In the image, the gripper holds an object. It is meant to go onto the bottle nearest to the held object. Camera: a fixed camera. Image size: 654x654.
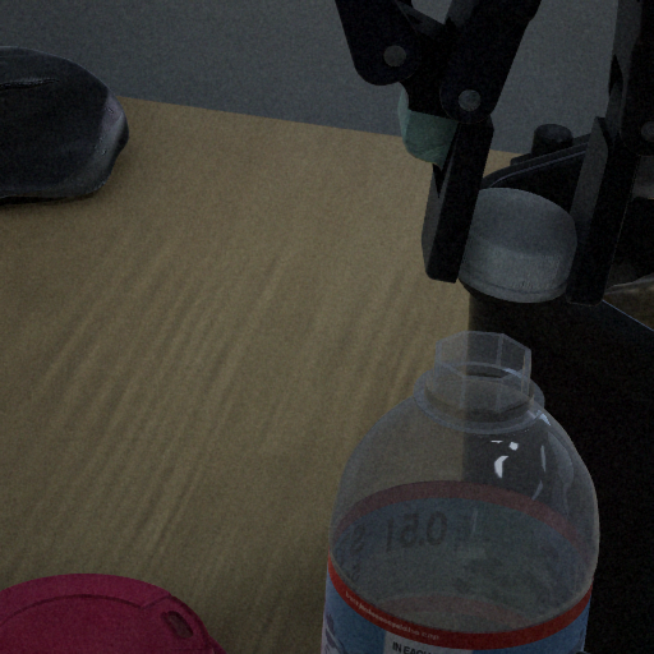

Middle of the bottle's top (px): (483, 355)
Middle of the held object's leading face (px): (507, 265)
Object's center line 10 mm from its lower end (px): (518, 228)
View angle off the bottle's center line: 60°
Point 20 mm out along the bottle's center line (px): (491, 279)
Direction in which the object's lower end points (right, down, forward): [-0.20, 0.81, 0.55]
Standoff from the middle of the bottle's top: 26 mm
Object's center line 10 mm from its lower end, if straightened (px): (511, 226)
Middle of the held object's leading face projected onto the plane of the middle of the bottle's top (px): (496, 366)

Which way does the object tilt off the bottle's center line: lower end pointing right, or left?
Left

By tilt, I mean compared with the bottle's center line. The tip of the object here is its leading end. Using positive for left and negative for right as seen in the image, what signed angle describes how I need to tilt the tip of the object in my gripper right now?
-8°

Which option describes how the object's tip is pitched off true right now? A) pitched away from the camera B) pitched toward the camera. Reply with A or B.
A

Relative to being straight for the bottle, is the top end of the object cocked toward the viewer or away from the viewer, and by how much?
Toward the viewer, 4°

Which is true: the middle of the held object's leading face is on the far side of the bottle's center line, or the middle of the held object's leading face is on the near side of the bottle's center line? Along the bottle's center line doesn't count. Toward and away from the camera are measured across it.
Near side

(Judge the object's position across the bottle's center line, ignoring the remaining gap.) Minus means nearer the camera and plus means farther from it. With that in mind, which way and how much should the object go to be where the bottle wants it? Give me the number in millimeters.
+5 mm
